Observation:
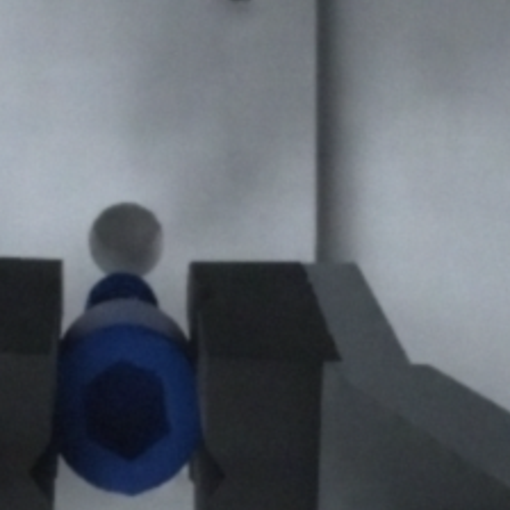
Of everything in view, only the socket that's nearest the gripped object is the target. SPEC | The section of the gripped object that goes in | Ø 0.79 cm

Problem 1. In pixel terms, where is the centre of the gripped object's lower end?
[121, 310]

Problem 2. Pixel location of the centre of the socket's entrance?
[126, 241]

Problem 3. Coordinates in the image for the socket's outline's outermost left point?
[89, 241]

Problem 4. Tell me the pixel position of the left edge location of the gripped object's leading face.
[84, 310]

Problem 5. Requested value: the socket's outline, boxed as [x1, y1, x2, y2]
[90, 203, 163, 279]

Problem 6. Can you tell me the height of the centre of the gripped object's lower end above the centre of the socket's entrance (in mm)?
11.4

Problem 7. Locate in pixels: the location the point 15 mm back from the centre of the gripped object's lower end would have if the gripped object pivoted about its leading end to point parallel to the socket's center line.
[121, 377]

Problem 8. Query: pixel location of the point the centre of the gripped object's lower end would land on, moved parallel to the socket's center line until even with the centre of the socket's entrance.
[121, 271]

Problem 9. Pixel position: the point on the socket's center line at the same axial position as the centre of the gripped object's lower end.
[127, 276]

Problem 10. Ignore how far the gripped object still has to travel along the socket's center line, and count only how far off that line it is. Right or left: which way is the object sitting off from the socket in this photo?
left

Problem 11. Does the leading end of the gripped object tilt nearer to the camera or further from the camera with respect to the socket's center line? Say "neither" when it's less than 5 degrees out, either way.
Further

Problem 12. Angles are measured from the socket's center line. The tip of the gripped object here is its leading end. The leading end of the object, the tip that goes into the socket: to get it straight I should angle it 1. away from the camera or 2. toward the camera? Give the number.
2

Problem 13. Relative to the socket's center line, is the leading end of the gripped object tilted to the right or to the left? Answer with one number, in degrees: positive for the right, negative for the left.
-1

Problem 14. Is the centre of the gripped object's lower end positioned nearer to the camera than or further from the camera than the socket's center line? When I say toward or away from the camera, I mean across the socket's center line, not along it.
Further

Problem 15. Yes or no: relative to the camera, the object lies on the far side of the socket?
Yes

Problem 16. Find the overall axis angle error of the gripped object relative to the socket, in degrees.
7
